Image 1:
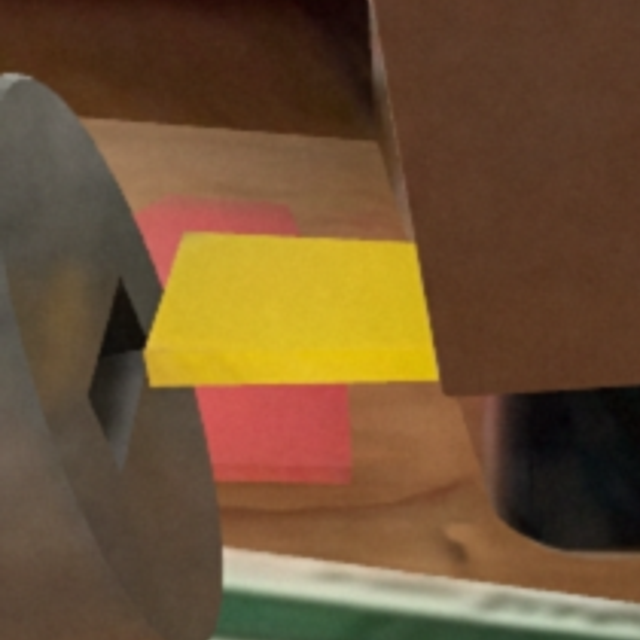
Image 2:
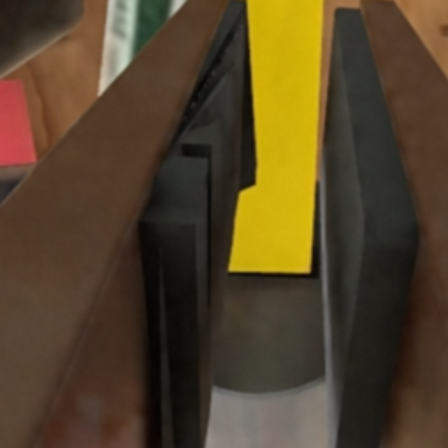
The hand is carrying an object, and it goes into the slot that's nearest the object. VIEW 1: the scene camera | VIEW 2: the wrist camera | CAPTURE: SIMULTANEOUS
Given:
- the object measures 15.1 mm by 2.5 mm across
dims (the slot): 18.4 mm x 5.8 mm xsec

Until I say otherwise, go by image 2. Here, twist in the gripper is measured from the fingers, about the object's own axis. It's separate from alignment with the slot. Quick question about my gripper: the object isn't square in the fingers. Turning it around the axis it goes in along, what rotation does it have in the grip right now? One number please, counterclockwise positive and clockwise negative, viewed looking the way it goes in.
5.7°

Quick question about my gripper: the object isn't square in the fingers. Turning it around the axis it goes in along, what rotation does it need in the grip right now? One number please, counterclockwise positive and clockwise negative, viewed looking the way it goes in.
-5.7°

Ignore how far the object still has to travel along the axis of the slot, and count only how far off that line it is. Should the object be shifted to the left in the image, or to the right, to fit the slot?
It should be shifted to the right.

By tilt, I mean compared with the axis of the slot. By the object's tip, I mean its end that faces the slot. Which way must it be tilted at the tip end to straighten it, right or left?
right

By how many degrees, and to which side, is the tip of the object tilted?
6.7° to the left

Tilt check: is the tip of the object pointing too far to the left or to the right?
left

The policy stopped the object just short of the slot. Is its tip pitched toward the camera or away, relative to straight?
Its tip is pitched toward the camera.

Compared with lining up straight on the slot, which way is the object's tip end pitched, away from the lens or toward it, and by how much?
Toward the lens, 11.0°

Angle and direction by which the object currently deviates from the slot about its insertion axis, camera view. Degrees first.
6.9° counterclockwise

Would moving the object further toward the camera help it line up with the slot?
No
